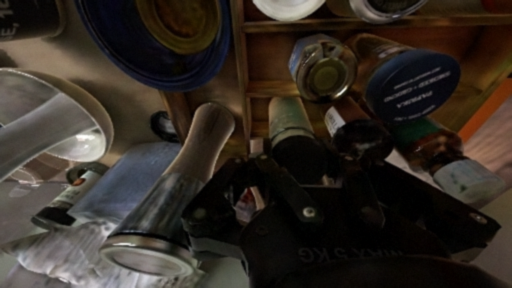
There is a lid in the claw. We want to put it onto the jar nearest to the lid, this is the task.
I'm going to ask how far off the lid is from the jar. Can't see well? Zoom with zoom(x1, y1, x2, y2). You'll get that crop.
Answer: zoom(260, 110, 360, 210)
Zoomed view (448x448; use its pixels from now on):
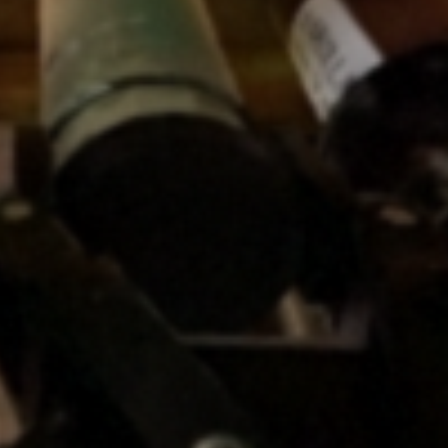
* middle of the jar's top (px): (153, 195)
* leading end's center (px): (161, 223)
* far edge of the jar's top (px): (167, 265)
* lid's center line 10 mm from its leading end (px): (171, 251)
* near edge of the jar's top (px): (137, 113)
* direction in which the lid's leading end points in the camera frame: [0.01, -0.46, 0.89]
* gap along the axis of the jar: 8.1 mm
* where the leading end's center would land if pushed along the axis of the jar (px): (156, 196)
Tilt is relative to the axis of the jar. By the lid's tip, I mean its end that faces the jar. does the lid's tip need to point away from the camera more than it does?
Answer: no
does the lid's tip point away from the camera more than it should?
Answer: yes
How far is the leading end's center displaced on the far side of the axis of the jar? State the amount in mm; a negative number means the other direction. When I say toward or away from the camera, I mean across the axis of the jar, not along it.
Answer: 0.4
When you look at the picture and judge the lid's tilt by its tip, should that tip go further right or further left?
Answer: The tip should go further right.
